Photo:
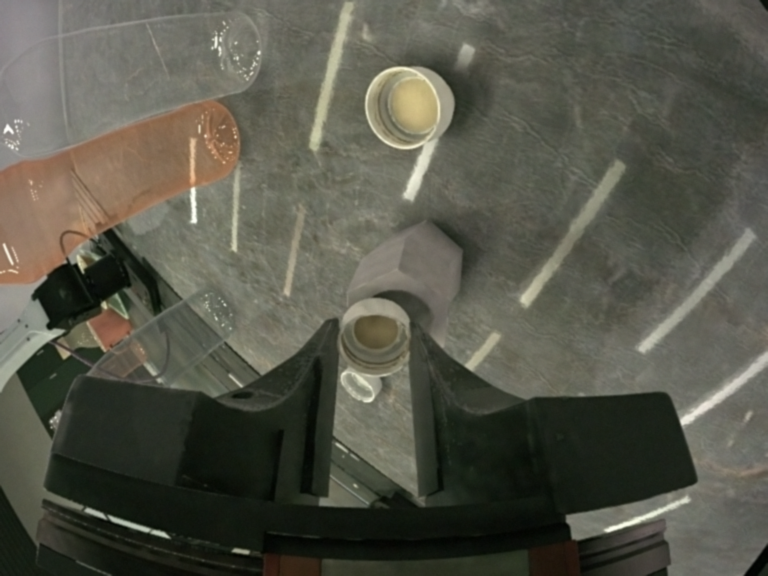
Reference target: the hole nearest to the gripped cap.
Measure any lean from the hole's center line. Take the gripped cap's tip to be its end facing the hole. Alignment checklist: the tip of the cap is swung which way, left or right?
left
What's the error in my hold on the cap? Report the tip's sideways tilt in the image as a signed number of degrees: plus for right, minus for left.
-7°
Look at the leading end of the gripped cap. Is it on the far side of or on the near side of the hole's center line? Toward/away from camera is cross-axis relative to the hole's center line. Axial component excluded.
far side
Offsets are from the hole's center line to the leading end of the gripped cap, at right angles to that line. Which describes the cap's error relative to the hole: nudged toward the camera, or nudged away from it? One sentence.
It's nudged away from the camera.
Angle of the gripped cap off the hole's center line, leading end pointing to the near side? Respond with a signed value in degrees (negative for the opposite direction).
-7
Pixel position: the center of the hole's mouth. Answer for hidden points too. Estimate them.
(397, 321)
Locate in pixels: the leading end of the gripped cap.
(376, 328)
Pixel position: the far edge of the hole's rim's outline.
(390, 347)
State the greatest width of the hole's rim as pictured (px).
72
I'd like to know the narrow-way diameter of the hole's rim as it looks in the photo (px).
58
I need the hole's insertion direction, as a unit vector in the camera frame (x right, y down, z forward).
[0.14, -0.49, 0.86]
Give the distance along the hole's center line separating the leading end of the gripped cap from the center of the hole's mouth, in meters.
0.004
